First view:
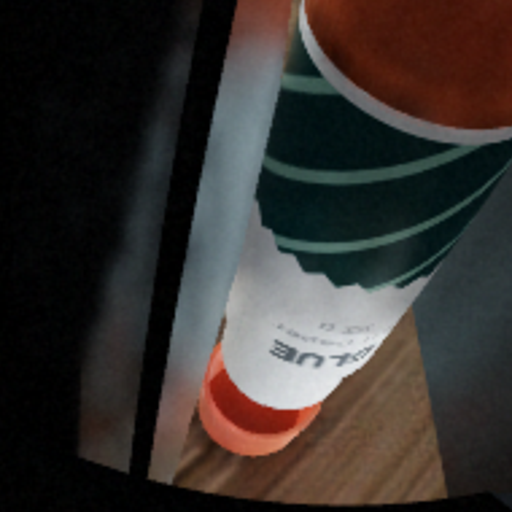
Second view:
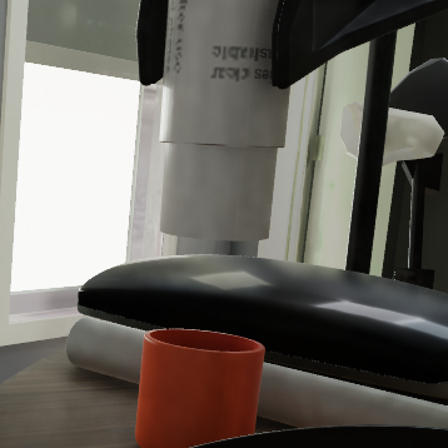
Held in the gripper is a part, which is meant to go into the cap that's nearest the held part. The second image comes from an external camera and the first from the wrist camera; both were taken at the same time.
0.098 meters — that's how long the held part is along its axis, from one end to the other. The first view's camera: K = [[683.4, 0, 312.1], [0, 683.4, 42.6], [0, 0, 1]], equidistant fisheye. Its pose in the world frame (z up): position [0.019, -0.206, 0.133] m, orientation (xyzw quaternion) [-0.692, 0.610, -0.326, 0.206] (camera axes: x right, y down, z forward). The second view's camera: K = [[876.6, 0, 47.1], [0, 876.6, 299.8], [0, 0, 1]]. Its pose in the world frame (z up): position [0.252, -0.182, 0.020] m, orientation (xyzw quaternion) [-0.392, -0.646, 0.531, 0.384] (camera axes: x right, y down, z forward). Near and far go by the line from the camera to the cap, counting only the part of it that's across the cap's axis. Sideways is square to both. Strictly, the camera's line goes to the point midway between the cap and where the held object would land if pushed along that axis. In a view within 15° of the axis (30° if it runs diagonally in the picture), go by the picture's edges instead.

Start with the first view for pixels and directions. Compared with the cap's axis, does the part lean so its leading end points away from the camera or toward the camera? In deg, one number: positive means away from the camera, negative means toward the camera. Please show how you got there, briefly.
Leading end at (284, 350)
50 mm back along its center line: (354, 207)
If it were straight, that would be at (350, 228)
The difference has a component of 21.3 px away from the camera
At about 6.59 px/mm, that's 21.3 / 6.59 = 3.2 mm
Its top leans asin(3.2 / 50) = 4° that way, so its leading end points toward the camera
So: -4
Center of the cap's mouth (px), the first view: (264, 382)
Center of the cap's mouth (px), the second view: (203, 339)
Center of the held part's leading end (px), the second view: (213, 233)
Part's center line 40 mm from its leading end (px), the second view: (229, 43)
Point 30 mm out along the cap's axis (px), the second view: (218, 204)
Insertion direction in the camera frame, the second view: [-0.08, 0.99, 0.14]
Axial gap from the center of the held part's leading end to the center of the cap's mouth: 23.6 mm
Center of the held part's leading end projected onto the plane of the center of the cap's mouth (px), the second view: (202, 339)
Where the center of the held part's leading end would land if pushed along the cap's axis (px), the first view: (266, 382)

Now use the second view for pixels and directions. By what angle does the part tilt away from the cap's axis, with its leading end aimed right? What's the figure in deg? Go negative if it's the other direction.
1
